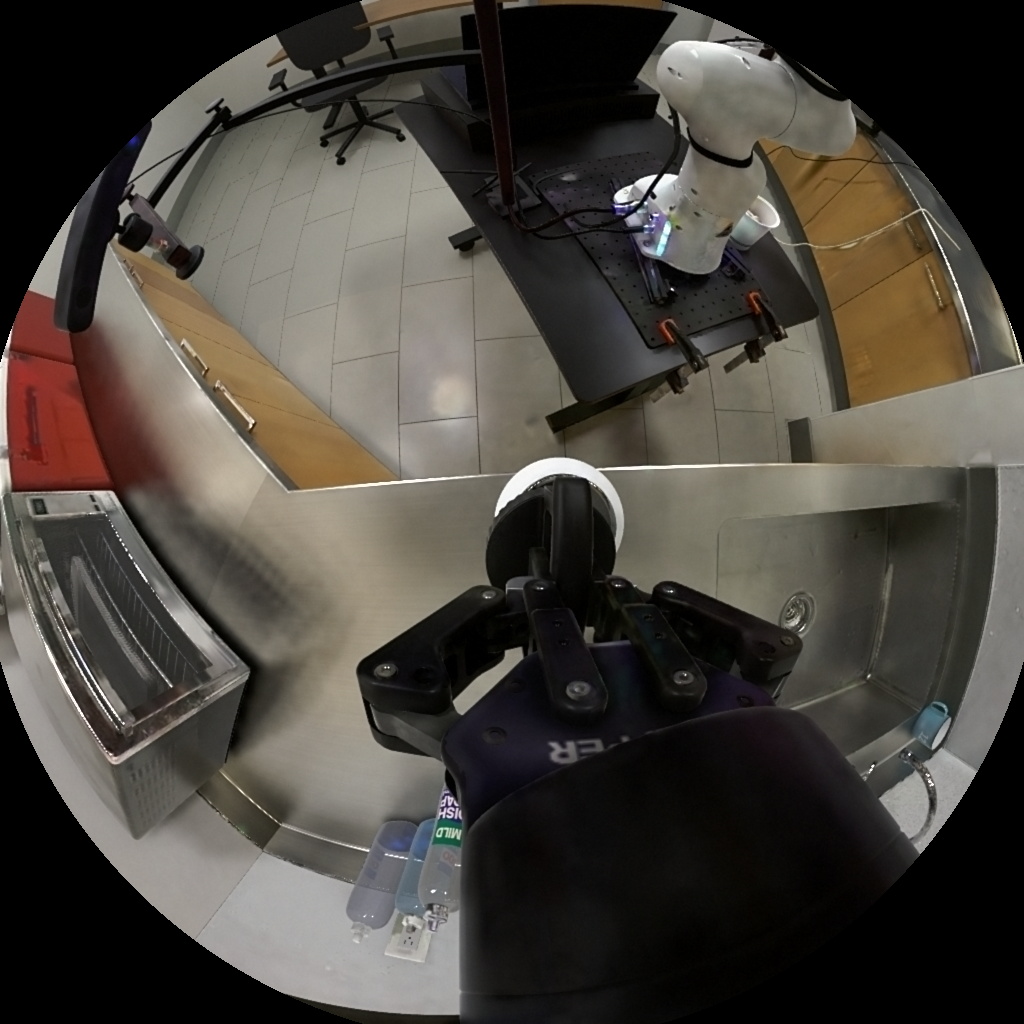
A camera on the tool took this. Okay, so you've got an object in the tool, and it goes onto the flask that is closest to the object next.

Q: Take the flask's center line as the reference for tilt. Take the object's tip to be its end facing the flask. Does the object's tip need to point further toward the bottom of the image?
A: Yes
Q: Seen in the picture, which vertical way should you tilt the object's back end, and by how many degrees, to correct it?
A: Up, 9.2°
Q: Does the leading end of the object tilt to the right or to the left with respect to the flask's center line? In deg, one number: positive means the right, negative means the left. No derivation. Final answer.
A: -7.4
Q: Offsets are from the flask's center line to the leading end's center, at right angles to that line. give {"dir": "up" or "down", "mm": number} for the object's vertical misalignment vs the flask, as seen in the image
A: {"dir": "down", "mm": 10.4}
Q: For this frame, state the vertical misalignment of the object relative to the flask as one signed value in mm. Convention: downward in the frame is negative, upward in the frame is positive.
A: -10.4 mm
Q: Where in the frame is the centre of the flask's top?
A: (564, 528)
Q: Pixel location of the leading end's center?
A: (546, 547)
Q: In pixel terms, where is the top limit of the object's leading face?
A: (548, 486)
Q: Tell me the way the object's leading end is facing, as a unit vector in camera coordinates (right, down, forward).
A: [-0.07, -0.21, 0.98]
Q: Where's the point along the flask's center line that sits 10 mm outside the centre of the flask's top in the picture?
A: (566, 529)
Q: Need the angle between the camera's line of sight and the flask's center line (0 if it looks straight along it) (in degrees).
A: 7.2
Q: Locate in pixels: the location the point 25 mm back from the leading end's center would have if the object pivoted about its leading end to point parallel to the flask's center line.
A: (548, 554)
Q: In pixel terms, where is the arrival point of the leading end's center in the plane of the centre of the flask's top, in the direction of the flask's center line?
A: (546, 545)
